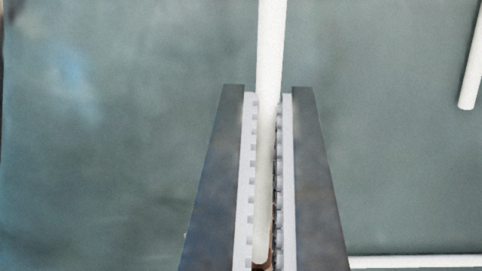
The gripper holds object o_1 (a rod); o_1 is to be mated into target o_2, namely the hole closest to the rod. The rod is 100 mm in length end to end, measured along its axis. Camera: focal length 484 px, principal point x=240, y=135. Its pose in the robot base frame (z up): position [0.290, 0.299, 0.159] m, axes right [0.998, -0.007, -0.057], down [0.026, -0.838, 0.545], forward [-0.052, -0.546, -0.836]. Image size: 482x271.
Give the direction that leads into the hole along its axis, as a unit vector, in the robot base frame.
[0.00, -0.93, -0.37]
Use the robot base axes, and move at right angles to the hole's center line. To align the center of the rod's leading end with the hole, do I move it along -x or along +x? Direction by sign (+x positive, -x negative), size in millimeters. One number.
0
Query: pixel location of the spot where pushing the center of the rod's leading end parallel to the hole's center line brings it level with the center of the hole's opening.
x=258, y=257
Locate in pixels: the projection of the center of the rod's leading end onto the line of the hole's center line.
x=257, y=255
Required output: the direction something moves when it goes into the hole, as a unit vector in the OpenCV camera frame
[0.03, 0.58, 0.82]
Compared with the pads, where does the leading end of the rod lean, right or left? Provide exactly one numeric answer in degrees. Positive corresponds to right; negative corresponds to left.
0
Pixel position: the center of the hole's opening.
x=257, y=257
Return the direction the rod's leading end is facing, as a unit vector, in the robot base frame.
[-0.02, -0.99, -0.10]
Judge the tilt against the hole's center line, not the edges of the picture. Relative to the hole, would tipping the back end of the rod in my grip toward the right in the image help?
No
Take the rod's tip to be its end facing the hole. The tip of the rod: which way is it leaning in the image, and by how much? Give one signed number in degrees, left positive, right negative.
2°
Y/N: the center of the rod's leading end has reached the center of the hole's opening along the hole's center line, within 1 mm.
Yes
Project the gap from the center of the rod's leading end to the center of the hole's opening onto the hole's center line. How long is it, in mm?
1 mm
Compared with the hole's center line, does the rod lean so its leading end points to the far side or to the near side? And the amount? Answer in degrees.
16° to the near side
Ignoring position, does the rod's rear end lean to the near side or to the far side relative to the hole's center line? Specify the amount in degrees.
16° to the far side
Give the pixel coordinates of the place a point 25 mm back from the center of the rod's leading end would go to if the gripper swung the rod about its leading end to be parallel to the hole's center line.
x=259, y=219
